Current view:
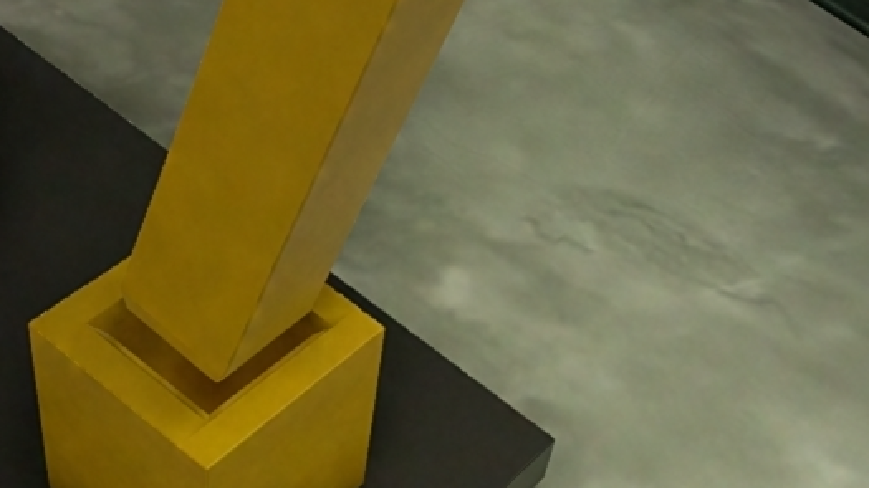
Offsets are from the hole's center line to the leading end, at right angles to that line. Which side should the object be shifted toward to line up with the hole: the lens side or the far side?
the far side
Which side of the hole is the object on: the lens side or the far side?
the lens side
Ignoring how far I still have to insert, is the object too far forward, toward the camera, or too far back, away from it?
It's too far forward.
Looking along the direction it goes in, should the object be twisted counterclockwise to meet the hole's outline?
No.
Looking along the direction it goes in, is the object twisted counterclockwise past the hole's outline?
Yes.
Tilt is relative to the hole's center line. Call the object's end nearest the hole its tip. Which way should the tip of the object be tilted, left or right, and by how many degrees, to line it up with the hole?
Right, 15 degrees
